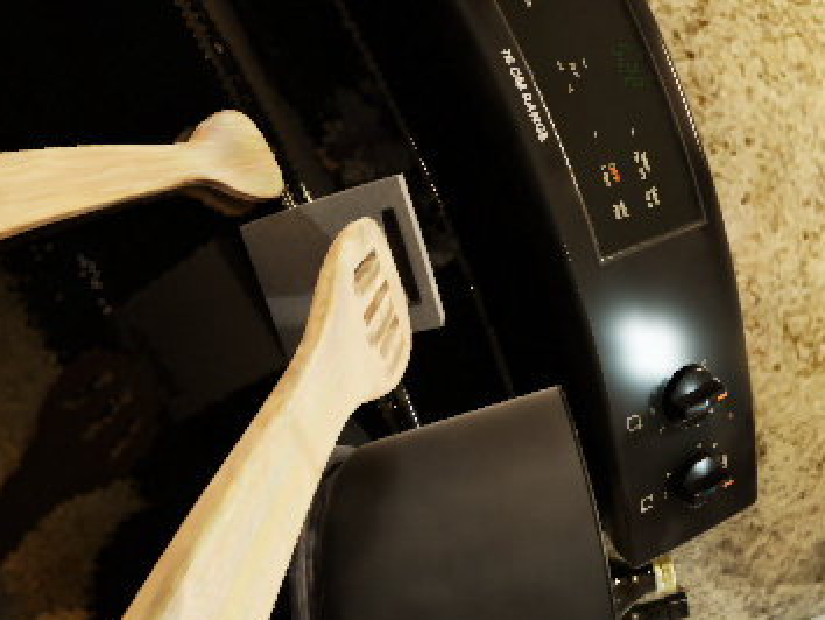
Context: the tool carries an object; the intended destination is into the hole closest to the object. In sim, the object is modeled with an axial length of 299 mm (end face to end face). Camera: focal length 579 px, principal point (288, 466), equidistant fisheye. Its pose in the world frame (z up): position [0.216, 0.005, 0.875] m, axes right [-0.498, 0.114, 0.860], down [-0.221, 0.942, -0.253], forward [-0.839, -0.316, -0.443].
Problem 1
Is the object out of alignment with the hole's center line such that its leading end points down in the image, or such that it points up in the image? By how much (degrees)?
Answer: 4° up
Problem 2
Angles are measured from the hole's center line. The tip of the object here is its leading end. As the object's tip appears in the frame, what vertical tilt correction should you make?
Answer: Tip tilted down
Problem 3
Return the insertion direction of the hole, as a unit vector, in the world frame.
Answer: [-0.72, -0.69, 0.00]
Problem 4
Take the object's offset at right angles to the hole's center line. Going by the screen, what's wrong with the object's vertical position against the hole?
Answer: It's low
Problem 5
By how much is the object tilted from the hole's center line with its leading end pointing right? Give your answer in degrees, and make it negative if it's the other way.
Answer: 0
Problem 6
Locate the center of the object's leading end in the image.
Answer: (390, 271)
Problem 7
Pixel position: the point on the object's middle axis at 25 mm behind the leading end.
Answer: (382, 287)
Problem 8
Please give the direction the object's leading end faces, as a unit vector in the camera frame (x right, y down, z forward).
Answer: [0.28, -0.55, 0.78]
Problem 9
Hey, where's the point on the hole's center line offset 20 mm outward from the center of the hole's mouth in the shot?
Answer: (393, 266)
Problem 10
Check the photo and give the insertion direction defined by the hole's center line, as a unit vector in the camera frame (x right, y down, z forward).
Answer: [0.28, -0.49, 0.83]
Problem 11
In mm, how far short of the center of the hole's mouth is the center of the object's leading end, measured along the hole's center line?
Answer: Can't tell exactly from nearly end-on: about 10 to 38 mm. A look from the side would help.
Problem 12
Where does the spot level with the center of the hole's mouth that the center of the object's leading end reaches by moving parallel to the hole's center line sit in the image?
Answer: (395, 263)
